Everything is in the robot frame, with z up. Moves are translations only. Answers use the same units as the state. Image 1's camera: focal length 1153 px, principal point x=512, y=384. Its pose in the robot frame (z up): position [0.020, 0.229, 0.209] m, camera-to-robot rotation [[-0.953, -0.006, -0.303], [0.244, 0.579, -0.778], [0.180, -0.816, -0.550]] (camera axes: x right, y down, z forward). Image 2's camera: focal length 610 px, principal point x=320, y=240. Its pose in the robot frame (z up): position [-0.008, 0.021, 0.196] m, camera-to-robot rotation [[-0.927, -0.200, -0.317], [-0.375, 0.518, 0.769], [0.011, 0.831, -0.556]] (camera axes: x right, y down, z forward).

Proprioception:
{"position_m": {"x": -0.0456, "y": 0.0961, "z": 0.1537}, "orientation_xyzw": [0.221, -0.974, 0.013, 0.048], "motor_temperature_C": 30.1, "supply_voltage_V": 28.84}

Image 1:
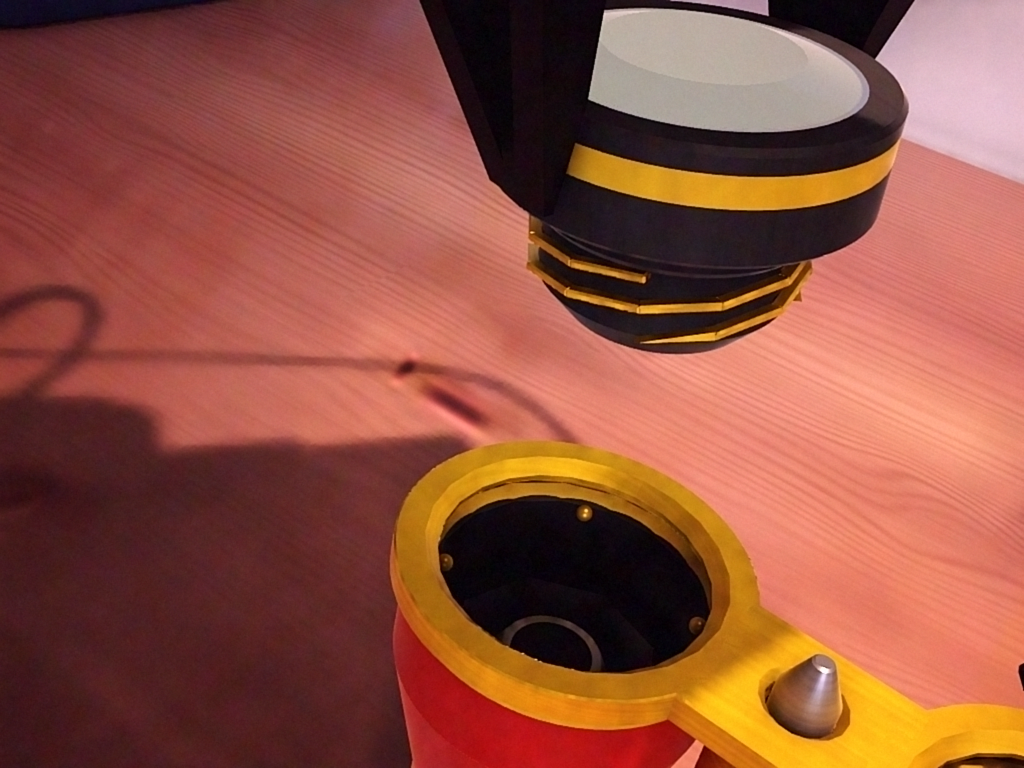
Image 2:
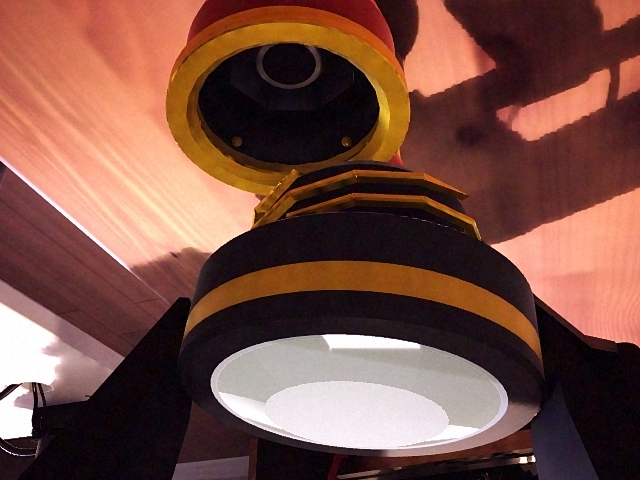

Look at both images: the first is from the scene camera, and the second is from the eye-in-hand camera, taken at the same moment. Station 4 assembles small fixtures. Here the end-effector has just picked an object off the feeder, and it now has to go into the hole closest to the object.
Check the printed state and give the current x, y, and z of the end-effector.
{"x": -0.0456, "y": 0.0961, "z": 0.1537}
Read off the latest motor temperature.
30.1 C
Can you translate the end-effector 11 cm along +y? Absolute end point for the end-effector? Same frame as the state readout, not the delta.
{"x": -0.0456, "y": 0.2061, "z": 0.1537}
